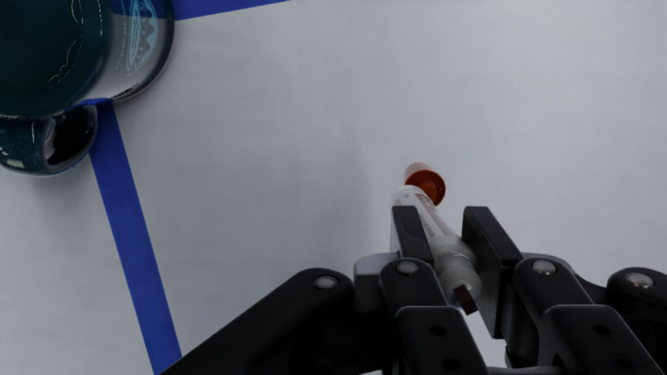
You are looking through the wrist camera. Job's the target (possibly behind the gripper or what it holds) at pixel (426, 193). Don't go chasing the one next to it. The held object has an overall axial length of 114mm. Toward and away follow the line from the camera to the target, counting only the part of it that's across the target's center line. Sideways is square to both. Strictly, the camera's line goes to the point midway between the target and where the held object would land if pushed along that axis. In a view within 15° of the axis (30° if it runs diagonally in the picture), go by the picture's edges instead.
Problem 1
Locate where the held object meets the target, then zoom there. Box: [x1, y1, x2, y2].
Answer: [360, 160, 460, 260]
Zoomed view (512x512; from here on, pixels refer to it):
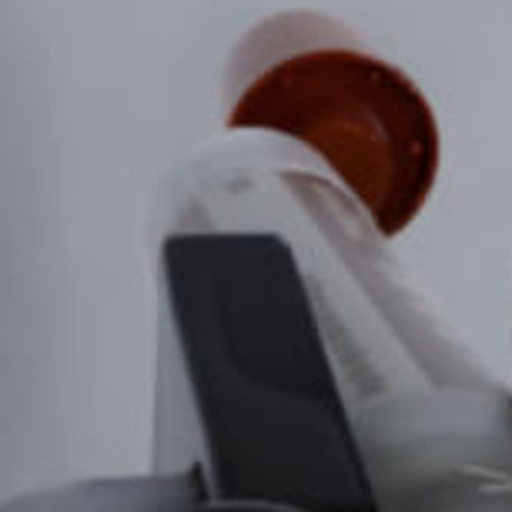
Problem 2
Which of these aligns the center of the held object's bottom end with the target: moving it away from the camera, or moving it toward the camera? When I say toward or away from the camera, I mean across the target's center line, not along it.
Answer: toward
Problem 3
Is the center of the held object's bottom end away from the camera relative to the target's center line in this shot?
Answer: yes
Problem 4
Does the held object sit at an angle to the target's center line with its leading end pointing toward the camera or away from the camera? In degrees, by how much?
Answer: away, 4°
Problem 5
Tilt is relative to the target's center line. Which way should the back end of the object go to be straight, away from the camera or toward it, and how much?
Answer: Away from the camera, 4 degrees.
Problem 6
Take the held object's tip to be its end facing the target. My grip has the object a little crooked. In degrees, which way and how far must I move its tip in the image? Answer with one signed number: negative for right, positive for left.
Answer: -4°
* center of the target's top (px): [339, 173]
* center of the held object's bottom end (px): [245, 232]
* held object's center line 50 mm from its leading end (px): [342, 391]
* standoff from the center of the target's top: 2 mm
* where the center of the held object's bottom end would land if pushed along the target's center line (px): [242, 223]
